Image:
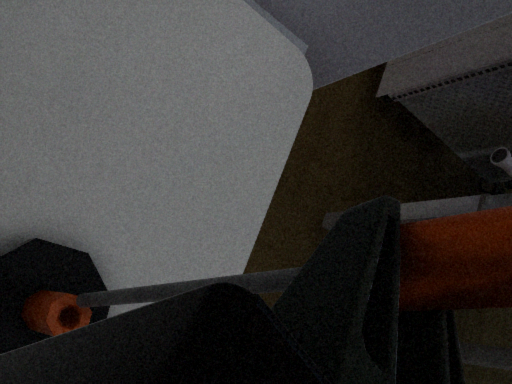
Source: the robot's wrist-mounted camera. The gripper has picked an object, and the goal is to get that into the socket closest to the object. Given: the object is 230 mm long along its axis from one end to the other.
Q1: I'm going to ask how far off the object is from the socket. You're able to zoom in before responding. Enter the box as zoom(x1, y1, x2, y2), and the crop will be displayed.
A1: zoom(10, 220, 120, 330)
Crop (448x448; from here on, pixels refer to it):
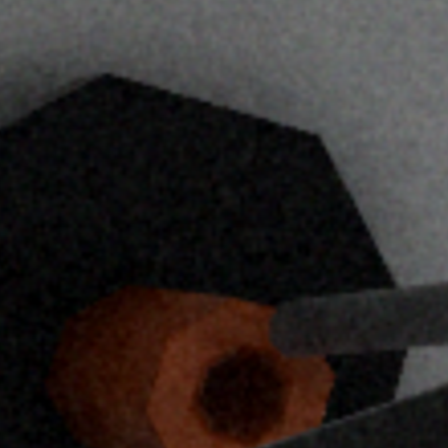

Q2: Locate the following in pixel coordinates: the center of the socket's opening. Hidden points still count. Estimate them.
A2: (242, 393)

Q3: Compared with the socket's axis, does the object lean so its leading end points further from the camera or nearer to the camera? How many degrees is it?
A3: 4° nearer

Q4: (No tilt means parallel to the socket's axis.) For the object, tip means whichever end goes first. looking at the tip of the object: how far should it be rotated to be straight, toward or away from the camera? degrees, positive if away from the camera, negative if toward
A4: +4°

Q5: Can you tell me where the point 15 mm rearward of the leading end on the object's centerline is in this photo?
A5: (350, 323)

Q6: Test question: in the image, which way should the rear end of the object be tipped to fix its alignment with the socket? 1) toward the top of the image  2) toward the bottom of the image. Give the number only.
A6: 2

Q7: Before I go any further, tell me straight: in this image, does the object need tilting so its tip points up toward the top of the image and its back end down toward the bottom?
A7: Yes

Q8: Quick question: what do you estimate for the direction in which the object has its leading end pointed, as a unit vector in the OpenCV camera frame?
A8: [-0.65, 0.18, 0.73]

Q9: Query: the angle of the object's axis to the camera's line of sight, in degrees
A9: 24

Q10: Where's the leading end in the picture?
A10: (288, 329)
